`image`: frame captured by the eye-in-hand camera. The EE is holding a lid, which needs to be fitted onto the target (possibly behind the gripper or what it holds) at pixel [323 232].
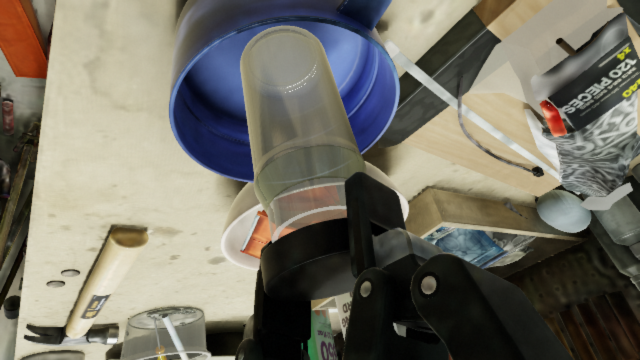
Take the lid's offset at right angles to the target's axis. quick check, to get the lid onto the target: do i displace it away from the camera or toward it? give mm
away from the camera, 2 mm
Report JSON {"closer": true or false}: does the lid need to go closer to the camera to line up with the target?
{"closer": false}
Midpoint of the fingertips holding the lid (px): (323, 215)
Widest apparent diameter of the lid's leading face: 134 px
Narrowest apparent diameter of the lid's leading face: 50 px
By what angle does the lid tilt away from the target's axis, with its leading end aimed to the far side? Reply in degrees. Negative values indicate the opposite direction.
-1
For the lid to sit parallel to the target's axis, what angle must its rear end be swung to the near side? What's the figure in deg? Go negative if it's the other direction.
+1
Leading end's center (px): (327, 249)
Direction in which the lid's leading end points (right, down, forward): [-0.21, -0.82, 0.52]
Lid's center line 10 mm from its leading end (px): (333, 275)
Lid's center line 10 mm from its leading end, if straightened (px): (333, 274)
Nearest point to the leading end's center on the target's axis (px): (327, 251)
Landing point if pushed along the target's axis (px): (322, 230)
